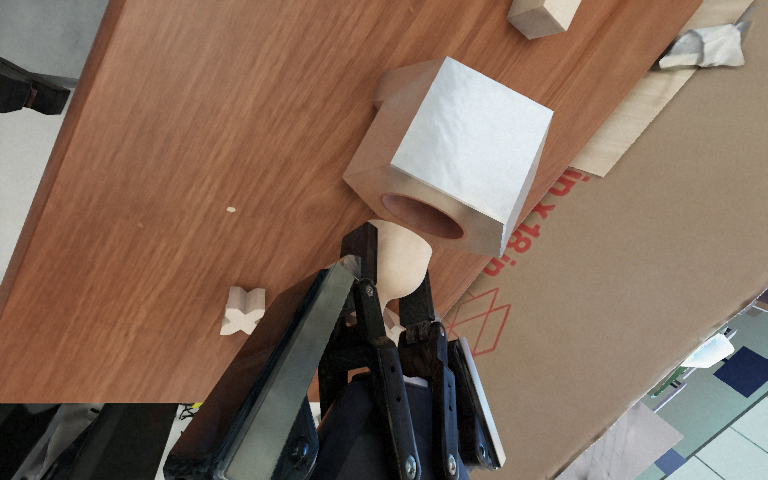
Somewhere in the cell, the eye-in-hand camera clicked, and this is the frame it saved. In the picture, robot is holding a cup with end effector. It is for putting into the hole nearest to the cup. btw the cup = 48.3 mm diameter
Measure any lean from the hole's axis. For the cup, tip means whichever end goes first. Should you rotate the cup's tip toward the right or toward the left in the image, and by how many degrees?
Toward the right, 2°
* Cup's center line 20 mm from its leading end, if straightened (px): (384, 267)
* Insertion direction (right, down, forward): [0.44, -0.88, 0.15]
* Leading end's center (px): (397, 239)
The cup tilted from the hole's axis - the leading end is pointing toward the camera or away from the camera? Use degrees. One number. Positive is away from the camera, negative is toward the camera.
9
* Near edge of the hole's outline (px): (429, 205)
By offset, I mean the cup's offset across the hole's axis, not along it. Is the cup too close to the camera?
No.
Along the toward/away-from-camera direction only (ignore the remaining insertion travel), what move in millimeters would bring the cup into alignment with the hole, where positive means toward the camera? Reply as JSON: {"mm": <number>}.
{"mm": 18.9}
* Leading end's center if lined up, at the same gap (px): (411, 239)
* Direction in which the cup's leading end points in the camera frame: [0.41, -0.86, 0.30]
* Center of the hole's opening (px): (421, 218)
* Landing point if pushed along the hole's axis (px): (406, 221)
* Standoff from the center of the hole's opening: 13.1 mm
